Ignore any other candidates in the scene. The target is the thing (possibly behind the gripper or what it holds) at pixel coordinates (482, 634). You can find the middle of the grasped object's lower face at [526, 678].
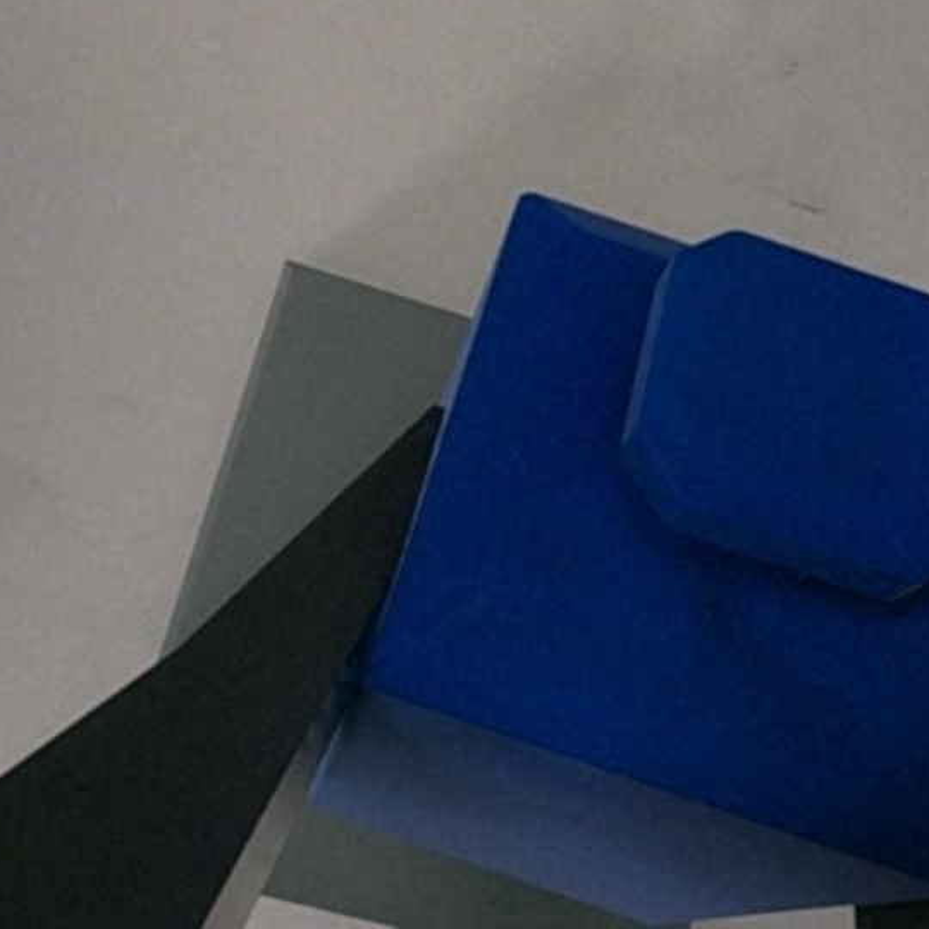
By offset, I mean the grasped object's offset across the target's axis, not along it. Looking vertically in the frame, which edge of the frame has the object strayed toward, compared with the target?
The top edge
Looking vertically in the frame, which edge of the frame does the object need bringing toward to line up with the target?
The bottom edge
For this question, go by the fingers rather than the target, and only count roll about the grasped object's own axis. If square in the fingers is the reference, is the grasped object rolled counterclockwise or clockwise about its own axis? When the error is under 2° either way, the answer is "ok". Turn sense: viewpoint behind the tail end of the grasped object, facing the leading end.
ok
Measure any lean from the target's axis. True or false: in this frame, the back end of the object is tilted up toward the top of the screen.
True
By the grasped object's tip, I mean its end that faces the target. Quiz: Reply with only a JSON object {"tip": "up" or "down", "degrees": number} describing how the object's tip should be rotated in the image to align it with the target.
{"tip": "up", "degrees": 29}
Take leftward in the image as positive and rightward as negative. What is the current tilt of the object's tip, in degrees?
2°
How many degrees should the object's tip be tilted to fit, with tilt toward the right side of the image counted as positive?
2°
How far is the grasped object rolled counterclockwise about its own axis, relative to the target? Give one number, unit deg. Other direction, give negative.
-4
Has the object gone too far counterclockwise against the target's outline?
No
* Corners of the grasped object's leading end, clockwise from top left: [416, 467], [715, 570], [658, 928], [305, 805]
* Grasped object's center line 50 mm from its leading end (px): [643, 565]
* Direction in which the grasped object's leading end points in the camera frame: [-0.16, 0.52, 0.84]
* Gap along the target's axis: 23 mm
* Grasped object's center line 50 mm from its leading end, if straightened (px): [651, 863]
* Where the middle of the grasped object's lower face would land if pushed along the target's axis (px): [492, 627]
